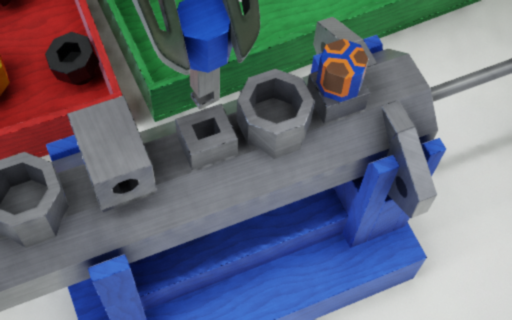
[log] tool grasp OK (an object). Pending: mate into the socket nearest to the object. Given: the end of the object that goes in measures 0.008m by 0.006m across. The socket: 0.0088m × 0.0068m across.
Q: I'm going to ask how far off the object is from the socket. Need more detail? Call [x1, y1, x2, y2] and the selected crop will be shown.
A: [100, 40, 260, 200]
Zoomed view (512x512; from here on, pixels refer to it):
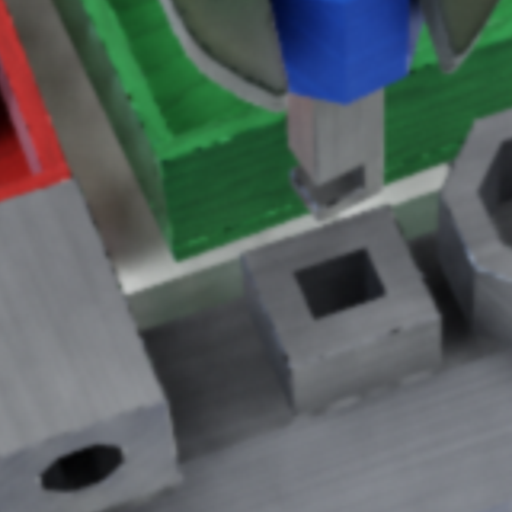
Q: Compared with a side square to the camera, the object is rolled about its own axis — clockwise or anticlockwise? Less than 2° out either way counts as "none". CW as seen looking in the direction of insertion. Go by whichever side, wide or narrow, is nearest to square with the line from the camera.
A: Anticlockwise
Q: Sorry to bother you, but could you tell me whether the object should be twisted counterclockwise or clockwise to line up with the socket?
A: Clockwise
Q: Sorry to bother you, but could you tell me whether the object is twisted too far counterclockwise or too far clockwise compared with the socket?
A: Counterclockwise
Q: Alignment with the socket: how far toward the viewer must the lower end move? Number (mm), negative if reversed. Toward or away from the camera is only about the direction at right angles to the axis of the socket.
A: -0.7
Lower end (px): [336, 187]
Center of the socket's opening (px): [340, 283]
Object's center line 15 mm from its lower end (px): [335, 103]
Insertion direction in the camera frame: [-0.04, 0.47, 0.88]
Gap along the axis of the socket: 20.8 mm
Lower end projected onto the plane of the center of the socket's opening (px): [341, 289]
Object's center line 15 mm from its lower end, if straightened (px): [333, 105]
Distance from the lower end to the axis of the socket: 0.7 mm
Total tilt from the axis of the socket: 1°
